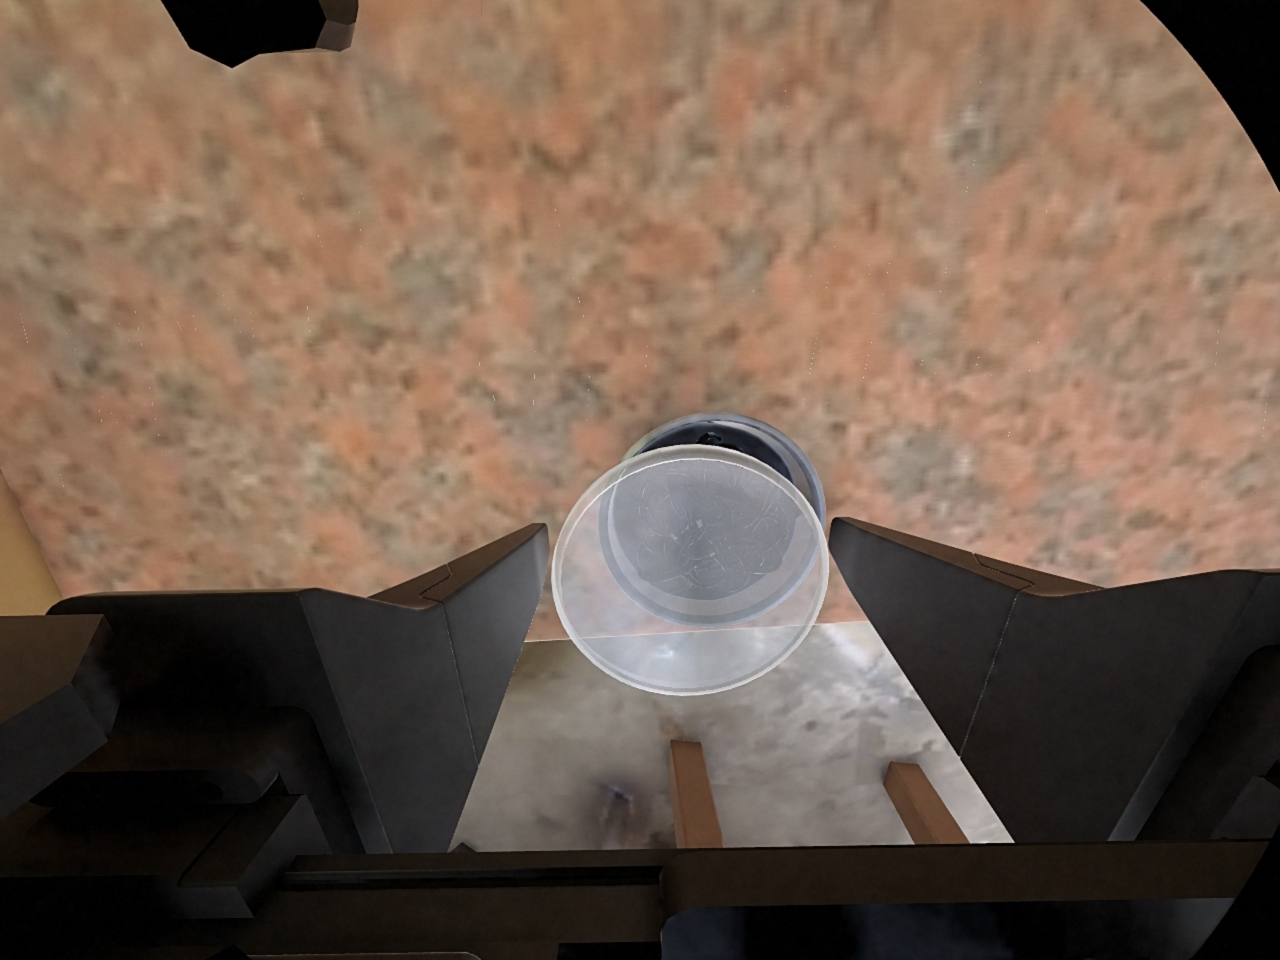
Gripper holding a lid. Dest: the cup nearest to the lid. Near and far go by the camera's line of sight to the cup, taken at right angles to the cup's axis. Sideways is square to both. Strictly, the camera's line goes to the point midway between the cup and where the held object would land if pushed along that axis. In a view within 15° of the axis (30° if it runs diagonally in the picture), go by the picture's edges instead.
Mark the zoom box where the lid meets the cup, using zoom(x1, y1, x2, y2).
zoom(470, 300, 1000, 830)
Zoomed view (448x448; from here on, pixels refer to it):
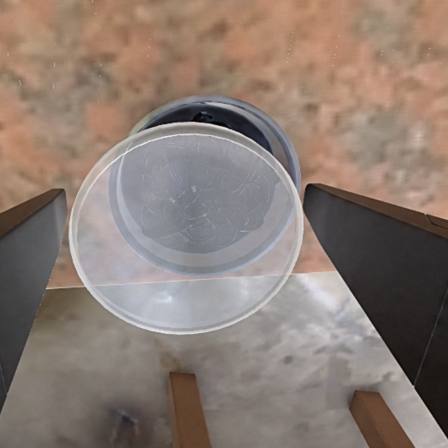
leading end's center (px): (184, 232)
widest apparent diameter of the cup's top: 195 px
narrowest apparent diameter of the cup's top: 180 px
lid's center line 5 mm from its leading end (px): (186, 239)
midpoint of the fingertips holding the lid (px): (183, 200)
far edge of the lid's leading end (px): (218, 316)
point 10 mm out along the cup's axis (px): (209, 202)
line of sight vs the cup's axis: 23°
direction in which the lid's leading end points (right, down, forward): [-0.01, -0.29, 0.96]
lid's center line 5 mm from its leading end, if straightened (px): (186, 239)
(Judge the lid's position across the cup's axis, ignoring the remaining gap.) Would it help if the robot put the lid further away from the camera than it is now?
No
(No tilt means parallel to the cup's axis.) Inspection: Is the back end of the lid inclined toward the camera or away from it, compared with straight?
The back end is inclined 3° away from the camera.
